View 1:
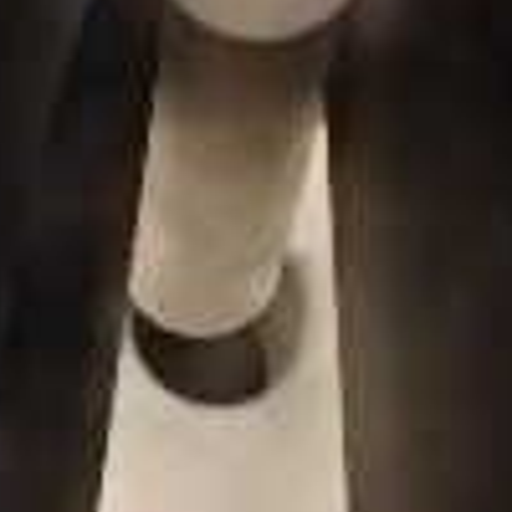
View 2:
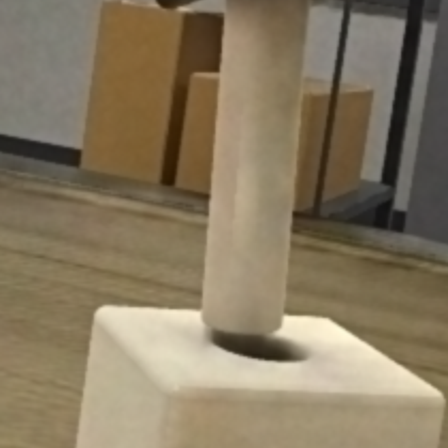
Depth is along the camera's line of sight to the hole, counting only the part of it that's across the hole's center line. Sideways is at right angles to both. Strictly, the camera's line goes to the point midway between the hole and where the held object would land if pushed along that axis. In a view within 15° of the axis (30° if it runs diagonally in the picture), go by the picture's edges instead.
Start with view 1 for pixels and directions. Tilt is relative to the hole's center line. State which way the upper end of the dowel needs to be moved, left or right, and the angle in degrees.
Right, 4 degrees
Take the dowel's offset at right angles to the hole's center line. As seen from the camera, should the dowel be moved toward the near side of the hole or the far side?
near
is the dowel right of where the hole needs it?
no
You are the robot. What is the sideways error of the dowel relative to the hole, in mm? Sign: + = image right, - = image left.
-2.2 mm
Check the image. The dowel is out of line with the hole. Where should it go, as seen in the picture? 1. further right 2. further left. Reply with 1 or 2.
1
